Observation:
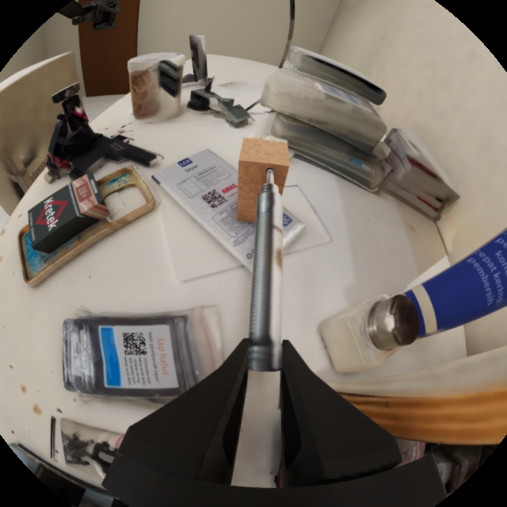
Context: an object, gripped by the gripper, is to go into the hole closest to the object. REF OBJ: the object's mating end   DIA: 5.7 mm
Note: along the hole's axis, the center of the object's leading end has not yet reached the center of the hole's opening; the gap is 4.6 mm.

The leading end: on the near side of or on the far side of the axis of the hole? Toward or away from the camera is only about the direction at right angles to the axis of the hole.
Near side

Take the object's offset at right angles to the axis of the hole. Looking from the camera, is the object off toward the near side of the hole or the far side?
Near side

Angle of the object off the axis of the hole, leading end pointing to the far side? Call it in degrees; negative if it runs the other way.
-6

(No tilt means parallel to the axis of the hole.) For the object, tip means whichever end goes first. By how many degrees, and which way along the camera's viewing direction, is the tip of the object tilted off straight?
6° toward the camera
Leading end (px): (270, 171)
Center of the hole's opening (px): (269, 171)
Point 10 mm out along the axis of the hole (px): (269, 179)
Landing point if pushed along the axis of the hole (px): (270, 168)
